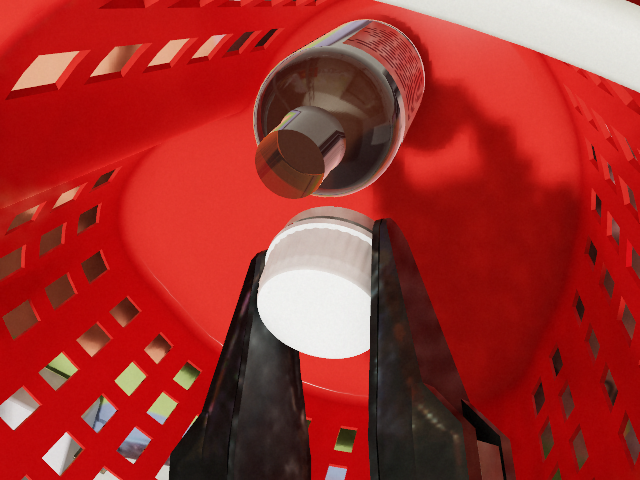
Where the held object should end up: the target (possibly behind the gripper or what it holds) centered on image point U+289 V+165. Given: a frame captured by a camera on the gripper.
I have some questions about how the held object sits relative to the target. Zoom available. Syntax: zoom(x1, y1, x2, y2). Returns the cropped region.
zoom(250, 60, 550, 360)
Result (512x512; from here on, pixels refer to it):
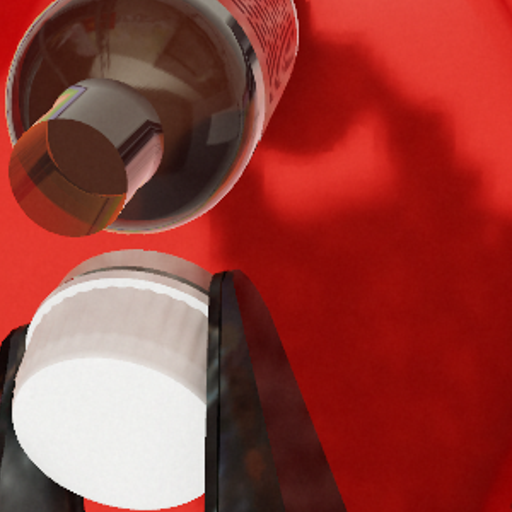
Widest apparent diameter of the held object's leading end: 209 px
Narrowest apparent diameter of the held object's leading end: 152 px
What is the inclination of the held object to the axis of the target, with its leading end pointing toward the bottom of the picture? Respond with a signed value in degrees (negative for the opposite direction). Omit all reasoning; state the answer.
-14
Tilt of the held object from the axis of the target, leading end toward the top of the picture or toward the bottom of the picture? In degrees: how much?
14 degrees up
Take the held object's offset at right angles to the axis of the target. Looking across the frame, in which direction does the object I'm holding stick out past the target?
To the right.
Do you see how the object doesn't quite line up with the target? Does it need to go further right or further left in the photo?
It needs to go further left.
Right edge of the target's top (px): (128, 185)
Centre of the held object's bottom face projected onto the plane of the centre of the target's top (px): (184, 264)
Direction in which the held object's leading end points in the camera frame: [0.23, -0.64, 0.73]
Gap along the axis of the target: 16.7 mm
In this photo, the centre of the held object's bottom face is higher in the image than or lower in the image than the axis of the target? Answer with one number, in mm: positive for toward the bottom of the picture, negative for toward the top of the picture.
+9.1
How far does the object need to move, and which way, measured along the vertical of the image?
9.1 mm toward the top
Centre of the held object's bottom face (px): (151, 330)
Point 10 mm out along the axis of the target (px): (39, 210)
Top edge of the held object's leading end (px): (147, 246)
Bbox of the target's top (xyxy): [7, 118, 128, 237]
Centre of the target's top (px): (67, 179)
